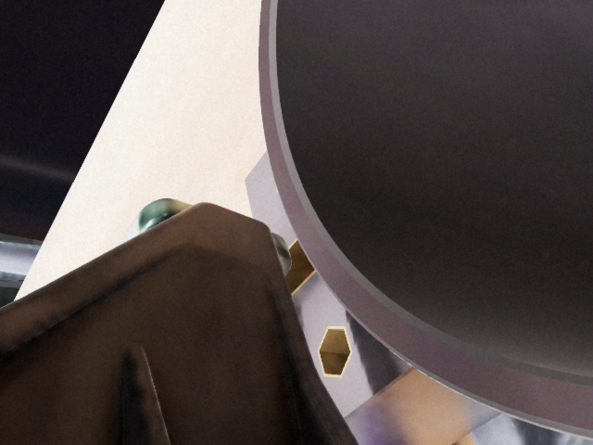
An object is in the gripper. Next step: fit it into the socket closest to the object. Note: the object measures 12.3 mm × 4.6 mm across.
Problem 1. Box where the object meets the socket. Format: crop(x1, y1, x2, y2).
crop(100, 125, 420, 445)
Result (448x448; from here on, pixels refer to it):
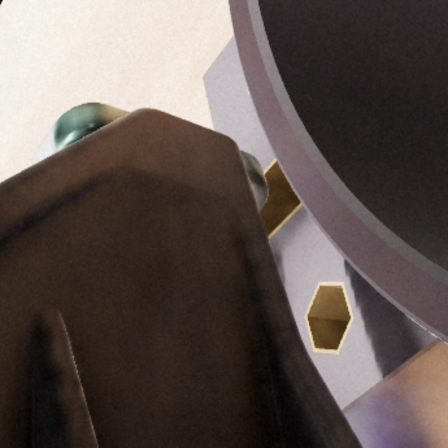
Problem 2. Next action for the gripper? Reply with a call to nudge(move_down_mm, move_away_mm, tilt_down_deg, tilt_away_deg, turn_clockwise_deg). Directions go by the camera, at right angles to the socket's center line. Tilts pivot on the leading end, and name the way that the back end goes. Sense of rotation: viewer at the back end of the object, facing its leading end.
nudge(-4.4, 2.9, 6, 2, 9)
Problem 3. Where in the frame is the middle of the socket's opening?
[290, 178]
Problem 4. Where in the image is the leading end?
[249, 207]
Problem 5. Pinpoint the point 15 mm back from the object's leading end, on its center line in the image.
[137, 174]
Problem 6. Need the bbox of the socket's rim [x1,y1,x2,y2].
[251, 113, 335, 240]
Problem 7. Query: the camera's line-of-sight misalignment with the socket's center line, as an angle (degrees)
56
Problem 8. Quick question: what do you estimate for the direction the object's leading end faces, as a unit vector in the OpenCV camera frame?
[0.78, 0.28, 0.55]
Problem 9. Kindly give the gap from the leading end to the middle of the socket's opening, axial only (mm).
7
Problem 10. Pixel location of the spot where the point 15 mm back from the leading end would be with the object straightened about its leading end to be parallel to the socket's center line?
[132, 187]
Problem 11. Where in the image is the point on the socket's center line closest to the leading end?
[243, 168]
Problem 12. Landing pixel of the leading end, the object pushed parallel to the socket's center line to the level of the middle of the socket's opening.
[297, 216]
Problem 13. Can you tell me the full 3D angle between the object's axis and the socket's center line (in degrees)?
6
